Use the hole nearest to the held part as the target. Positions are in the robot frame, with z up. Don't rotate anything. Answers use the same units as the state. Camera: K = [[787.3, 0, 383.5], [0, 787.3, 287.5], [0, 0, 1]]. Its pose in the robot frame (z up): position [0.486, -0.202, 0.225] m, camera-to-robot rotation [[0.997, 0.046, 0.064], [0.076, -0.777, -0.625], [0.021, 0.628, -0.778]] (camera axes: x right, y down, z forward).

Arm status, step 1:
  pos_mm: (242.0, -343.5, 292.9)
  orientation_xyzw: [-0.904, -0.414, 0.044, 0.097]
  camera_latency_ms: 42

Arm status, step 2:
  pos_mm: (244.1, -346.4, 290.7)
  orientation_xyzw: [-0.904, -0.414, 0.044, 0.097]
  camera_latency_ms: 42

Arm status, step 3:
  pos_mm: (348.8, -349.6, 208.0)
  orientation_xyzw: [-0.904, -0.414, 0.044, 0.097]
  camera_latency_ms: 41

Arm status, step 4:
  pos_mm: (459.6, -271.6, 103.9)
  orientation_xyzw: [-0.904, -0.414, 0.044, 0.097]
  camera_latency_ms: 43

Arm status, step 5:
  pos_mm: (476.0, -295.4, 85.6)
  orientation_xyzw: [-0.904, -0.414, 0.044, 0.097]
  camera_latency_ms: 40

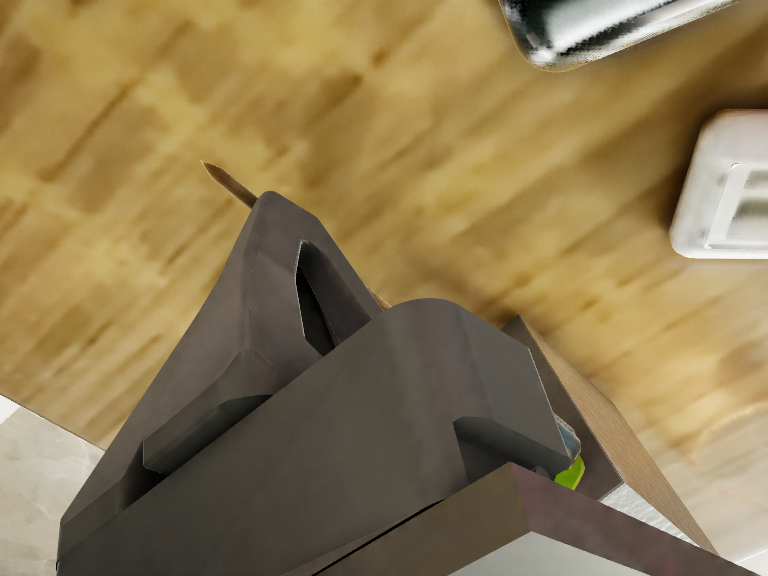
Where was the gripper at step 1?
(242.0, -343.5, 292.9)
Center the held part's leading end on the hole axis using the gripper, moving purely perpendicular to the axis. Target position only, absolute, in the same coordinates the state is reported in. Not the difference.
(471.7, -300.0, 88.1)
